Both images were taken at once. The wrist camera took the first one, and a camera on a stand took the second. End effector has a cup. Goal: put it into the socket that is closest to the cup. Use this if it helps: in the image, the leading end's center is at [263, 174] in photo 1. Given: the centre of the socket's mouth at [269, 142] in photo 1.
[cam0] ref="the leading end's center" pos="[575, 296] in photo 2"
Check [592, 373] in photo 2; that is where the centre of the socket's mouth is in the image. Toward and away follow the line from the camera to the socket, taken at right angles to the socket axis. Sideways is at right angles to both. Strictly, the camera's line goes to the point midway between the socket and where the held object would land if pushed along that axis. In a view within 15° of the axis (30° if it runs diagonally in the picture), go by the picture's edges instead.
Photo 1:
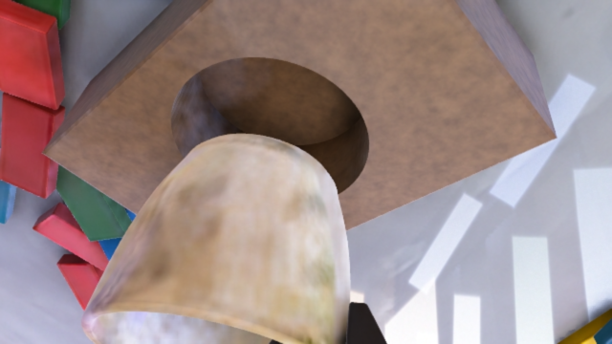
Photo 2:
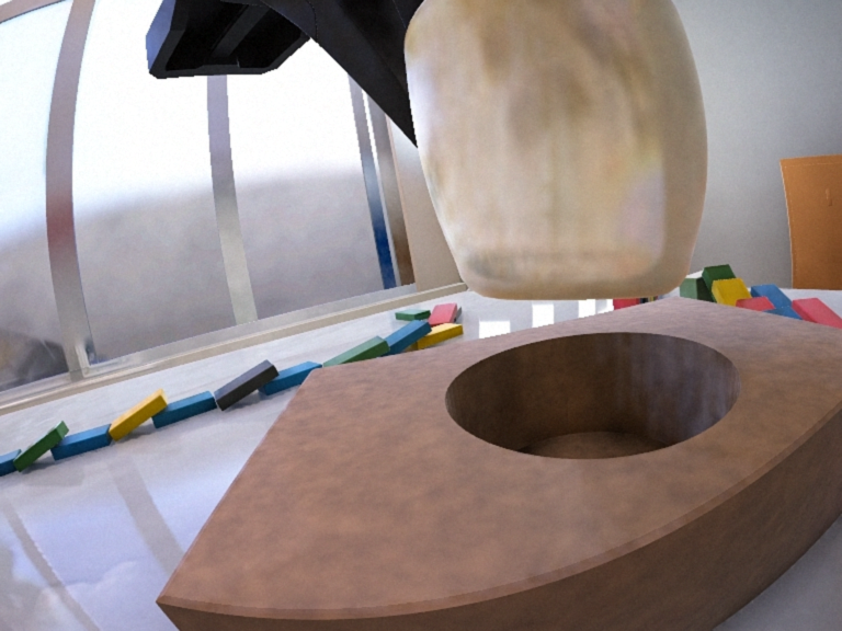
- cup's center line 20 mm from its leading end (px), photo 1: [245, 239]
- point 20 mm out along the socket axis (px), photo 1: [255, 192]
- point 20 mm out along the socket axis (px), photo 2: [584, 270]
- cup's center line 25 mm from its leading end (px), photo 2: [565, 160]
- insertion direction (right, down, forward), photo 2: [0.17, 0.97, 0.16]
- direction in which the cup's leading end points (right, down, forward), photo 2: [0.04, 1.00, 0.08]
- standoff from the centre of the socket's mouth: 16 mm
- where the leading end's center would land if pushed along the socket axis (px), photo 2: [581, 378]
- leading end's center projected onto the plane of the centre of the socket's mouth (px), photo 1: [273, 135]
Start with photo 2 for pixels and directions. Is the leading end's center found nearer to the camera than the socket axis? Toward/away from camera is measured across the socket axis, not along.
yes
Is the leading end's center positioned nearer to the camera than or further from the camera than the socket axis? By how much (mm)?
2 mm nearer
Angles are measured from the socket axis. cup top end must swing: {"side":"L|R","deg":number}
{"side":"L","deg":5}
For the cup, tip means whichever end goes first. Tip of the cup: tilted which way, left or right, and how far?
5° to the left
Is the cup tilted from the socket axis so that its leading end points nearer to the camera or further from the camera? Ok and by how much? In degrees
8° nearer
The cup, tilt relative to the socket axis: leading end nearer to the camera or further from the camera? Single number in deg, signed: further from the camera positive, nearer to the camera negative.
-8
